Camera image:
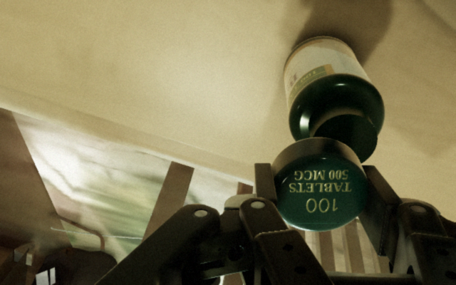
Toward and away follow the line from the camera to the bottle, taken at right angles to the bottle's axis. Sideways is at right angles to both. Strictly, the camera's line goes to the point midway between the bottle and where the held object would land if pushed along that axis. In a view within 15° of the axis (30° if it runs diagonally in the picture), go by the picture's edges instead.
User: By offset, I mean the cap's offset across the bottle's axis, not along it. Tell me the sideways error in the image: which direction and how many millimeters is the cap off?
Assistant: Left, 16.5 mm
